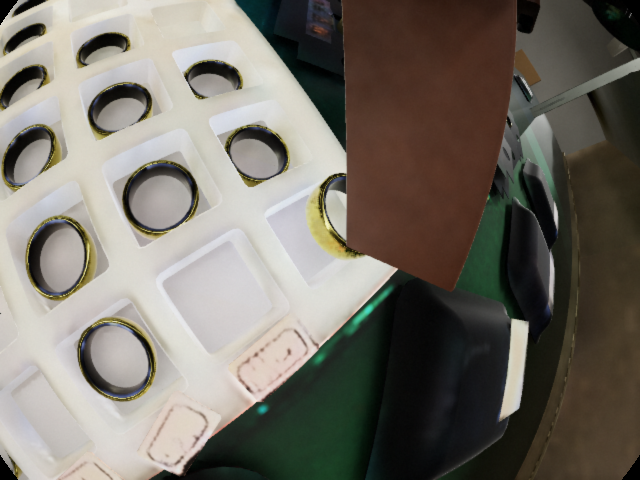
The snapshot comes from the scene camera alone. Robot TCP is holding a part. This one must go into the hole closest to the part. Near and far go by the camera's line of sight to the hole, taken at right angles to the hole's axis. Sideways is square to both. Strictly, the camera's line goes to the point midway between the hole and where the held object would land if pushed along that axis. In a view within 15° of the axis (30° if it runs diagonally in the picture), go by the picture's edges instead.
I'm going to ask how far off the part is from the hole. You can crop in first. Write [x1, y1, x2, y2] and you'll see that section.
[230, 150, 410, 330]
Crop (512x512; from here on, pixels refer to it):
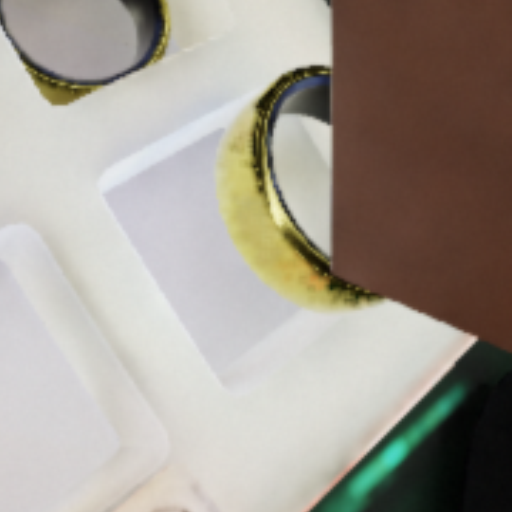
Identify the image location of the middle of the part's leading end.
(315, 202)
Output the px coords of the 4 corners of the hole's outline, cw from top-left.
(93, 180), (274, 82), (389, 272), (233, 402)
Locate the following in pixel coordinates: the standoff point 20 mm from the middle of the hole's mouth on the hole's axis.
(366, 177)
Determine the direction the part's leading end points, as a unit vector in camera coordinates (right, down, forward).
[-0.53, 0.31, 0.79]
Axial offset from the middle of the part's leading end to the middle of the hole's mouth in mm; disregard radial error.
11.7 mm
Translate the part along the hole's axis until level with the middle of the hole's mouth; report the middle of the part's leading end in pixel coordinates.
(256, 230)
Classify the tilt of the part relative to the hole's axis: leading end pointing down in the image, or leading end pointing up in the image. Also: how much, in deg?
Down, 4 degrees
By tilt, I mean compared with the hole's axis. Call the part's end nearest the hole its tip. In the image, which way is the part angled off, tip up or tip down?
Tip down
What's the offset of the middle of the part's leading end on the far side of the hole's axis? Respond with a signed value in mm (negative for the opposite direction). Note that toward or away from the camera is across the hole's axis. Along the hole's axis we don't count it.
+0.1
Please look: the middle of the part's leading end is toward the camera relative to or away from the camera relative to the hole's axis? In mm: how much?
Away, 0.1 mm
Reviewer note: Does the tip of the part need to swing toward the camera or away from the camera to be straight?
The tip needs to swing 5° away from the camera.
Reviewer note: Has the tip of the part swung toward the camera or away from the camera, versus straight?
The tip has swung 5° toward the camera.
